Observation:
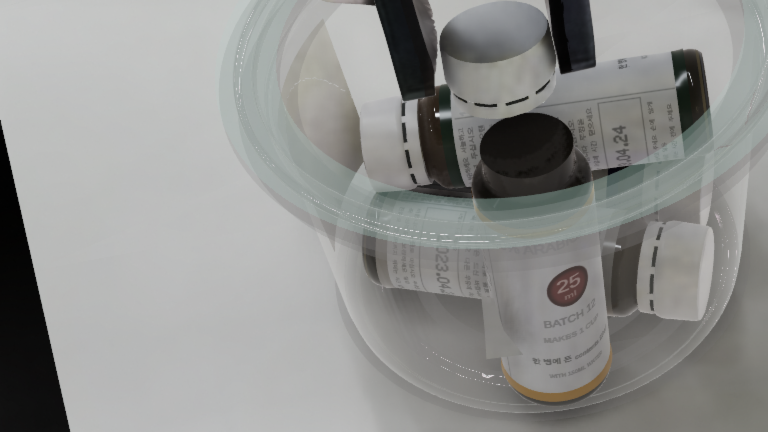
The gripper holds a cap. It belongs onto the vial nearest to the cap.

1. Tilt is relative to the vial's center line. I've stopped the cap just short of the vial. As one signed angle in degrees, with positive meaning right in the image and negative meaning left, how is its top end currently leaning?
-2°
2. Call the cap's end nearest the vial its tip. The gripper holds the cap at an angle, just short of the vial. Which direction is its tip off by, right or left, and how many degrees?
Right, 2 degrees
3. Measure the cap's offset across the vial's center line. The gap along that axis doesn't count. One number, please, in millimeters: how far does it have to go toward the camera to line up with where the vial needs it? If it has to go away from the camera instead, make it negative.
+12 mm
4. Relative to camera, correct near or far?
Near
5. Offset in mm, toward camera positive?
-12 mm
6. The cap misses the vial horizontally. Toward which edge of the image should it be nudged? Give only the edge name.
right
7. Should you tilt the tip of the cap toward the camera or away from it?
away
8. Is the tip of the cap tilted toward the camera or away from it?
toward
